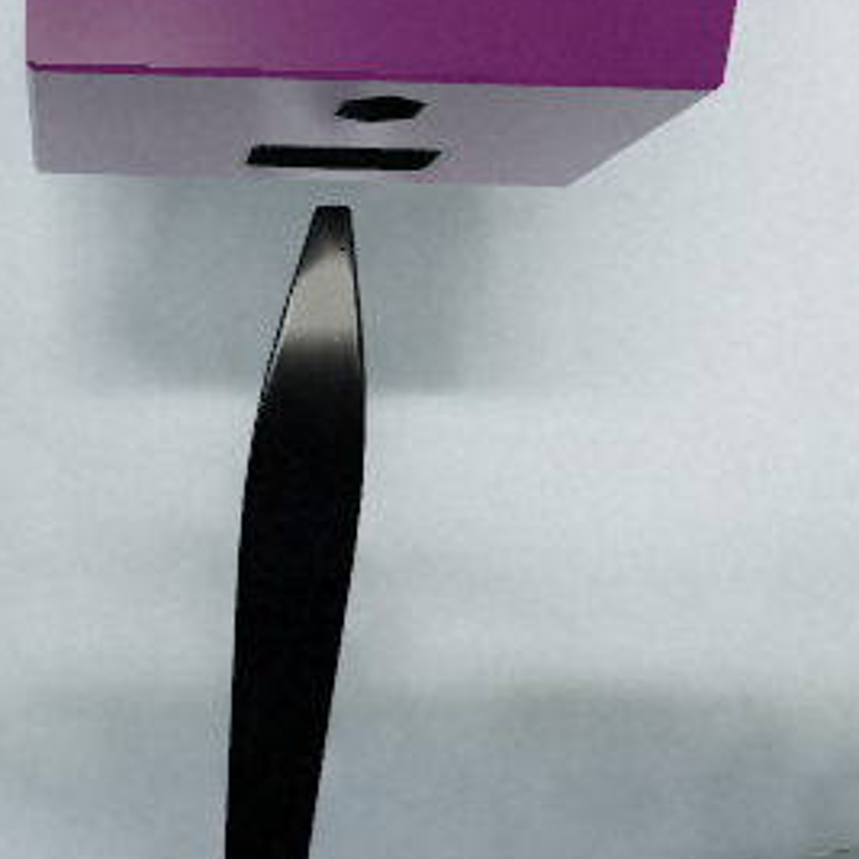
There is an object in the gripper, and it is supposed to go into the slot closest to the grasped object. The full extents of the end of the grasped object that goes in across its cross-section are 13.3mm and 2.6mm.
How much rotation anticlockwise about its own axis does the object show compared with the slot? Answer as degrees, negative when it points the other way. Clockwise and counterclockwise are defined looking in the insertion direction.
8
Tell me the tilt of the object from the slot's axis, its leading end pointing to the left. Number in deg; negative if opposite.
-1
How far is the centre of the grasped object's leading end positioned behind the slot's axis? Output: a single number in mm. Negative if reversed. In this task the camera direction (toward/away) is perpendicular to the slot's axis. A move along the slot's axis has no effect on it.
0
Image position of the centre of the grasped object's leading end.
[332, 207]
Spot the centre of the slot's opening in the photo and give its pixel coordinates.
[340, 158]
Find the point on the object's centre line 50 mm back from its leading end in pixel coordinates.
[286, 690]
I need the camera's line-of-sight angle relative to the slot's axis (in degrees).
77°
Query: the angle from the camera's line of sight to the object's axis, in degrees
78°
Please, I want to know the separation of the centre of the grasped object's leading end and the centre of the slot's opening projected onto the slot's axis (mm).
4 mm
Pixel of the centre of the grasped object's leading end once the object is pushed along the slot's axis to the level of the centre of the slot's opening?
[336, 159]
